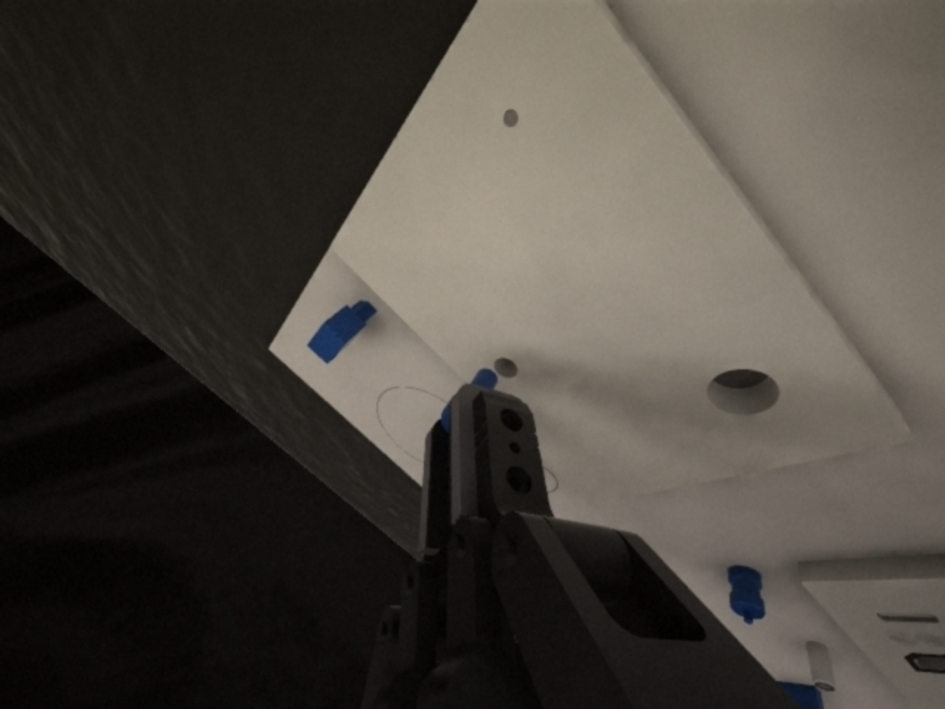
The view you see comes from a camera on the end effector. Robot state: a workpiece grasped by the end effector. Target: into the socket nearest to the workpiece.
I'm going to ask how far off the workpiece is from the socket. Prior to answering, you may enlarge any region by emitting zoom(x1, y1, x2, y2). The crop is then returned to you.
zoom(390, 280, 540, 430)
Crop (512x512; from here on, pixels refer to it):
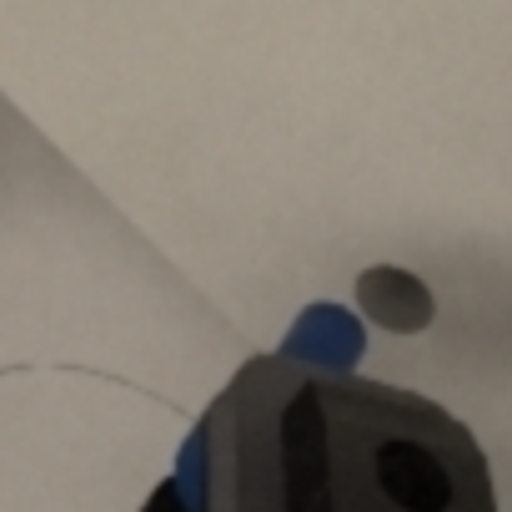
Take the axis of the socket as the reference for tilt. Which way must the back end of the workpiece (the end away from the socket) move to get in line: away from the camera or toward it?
Away from the camera
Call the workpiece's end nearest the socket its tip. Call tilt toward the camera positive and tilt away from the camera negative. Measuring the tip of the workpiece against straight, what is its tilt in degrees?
-11°
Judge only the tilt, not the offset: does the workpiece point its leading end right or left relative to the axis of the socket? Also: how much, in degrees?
0 degrees
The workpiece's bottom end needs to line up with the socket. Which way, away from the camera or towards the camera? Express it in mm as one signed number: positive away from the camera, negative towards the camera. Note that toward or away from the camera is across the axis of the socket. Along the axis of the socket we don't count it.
0.5
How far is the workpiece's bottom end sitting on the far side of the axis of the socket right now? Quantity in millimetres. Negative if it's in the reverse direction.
-0.5
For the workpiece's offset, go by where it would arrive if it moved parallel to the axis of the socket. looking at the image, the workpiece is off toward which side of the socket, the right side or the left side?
the left side
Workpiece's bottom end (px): (331, 332)
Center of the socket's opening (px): (393, 301)
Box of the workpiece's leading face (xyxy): [295, 298, 368, 365]
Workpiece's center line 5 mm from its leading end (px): (316, 358)
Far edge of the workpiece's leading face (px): (316, 359)
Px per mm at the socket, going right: 9.4
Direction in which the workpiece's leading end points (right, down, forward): [0.33, -0.45, 0.83]
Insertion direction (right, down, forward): [0.40, -0.58, 0.71]
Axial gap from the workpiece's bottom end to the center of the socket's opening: 9.1 mm
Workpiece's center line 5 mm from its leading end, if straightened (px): (312, 364)
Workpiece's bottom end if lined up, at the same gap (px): (363, 355)
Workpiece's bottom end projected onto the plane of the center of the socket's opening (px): (363, 279)
